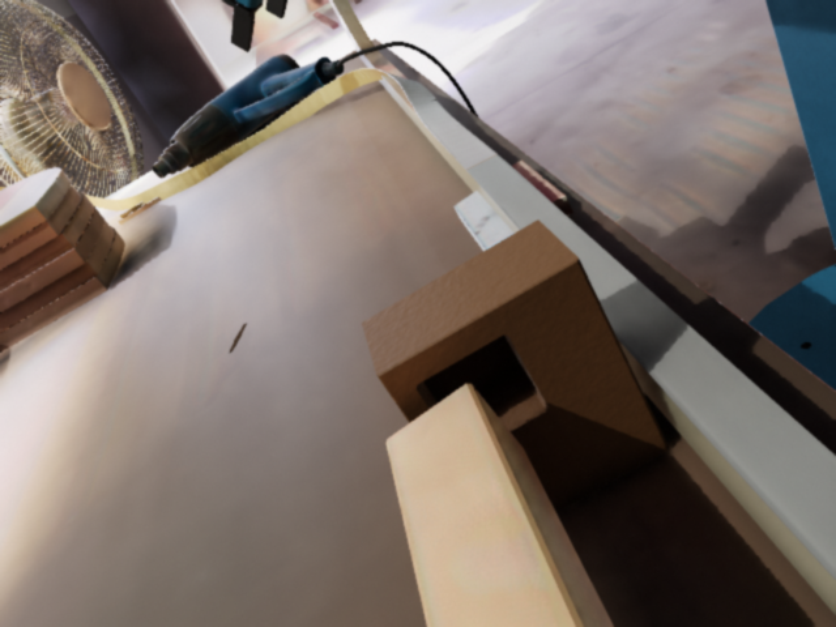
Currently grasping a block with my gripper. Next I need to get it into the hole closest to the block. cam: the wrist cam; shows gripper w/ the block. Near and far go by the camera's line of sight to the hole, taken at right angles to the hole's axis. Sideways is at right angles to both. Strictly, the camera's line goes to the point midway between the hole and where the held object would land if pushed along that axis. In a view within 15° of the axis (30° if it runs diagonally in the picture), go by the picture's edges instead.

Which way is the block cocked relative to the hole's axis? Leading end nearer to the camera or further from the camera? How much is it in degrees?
2° further
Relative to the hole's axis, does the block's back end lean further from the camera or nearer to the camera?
Nearer
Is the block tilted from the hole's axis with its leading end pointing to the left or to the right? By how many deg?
1° right
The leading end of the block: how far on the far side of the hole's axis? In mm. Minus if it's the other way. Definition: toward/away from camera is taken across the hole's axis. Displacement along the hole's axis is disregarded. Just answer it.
5.3
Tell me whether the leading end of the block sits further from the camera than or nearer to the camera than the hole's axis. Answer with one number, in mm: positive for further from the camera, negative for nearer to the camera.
5.3
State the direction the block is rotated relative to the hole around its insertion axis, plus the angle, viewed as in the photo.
counterclockwise, 7°
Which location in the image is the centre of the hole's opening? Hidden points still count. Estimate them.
(483, 398)
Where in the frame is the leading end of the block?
(455, 444)
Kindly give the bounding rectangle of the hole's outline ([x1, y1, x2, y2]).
[414, 333, 549, 459]
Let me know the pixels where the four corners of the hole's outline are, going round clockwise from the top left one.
(414, 386), (506, 333), (549, 409), (462, 459)
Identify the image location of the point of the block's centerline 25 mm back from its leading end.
(472, 490)
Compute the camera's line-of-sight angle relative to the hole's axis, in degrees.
35
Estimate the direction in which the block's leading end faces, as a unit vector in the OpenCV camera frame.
[-0.16, -0.40, 0.90]
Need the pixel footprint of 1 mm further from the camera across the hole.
2.5
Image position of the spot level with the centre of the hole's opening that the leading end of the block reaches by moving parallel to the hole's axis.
(448, 428)
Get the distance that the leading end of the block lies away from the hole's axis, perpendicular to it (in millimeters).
15.8
